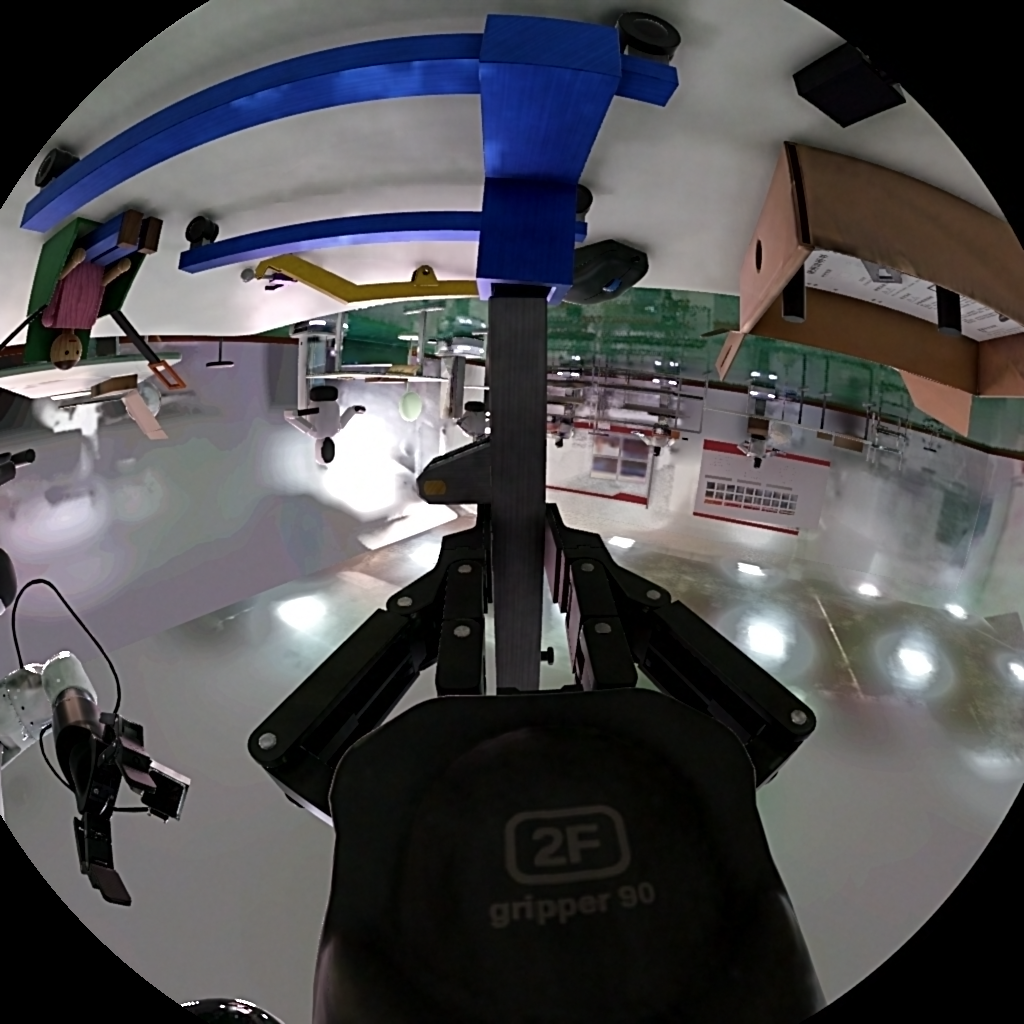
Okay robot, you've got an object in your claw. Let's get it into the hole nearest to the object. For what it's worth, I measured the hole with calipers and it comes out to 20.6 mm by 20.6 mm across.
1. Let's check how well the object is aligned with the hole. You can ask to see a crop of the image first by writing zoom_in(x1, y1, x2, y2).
zoom_in(330, 210, 610, 490)
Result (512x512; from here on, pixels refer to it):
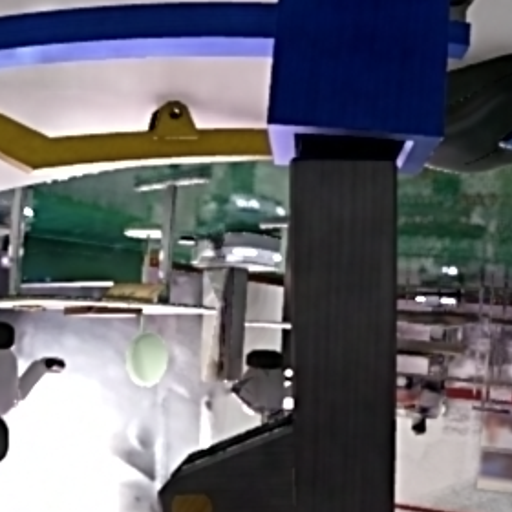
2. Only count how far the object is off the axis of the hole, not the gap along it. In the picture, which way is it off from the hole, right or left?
left
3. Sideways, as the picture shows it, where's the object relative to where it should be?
Too far left
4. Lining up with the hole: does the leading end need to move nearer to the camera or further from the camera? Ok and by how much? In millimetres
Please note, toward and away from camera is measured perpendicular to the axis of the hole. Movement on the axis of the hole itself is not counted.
Further, 1.9 mm
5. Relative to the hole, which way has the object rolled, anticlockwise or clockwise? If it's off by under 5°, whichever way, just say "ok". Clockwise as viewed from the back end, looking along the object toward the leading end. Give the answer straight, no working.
ok
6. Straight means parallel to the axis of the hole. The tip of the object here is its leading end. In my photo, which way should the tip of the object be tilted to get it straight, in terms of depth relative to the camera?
Away from the camera
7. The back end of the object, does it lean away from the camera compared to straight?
Yes
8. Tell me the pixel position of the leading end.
(341, 165)
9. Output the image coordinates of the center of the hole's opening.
(350, 150)
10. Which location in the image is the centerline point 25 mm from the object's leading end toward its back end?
(341, 287)
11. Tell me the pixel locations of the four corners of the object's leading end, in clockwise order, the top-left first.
(289, 156), (397, 157), (386, 174), (291, 174)
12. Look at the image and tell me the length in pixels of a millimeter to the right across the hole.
5.0
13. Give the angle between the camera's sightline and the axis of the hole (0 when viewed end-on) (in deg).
74.9°
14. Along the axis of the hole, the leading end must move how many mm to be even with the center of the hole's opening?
3.8 mm
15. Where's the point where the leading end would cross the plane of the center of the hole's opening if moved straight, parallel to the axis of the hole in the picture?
(342, 147)
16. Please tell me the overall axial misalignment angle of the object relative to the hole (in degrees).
5.2°
